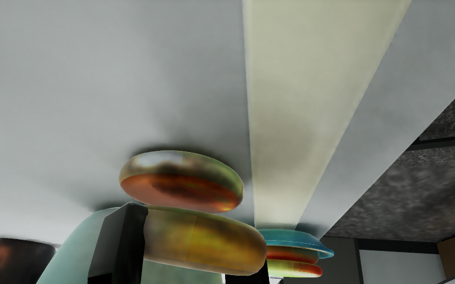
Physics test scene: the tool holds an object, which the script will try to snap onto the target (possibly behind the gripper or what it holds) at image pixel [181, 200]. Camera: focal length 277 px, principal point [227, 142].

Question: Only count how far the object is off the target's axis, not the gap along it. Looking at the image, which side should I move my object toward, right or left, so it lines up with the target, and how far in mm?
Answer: Left, 9.9 mm
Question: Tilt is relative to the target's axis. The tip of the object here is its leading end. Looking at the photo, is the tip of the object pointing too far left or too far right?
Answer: It's pointing too far right.
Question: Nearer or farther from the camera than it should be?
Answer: nearer
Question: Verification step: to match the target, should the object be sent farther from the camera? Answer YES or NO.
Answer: YES
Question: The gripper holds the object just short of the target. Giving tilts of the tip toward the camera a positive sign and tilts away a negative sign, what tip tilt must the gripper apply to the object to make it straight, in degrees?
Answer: -7°
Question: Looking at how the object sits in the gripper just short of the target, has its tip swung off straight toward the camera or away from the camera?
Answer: Its tip has swung 7° toward the camera.
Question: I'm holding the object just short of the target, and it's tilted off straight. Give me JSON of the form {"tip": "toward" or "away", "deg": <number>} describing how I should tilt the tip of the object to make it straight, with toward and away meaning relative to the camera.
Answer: {"tip": "away", "deg": 7}
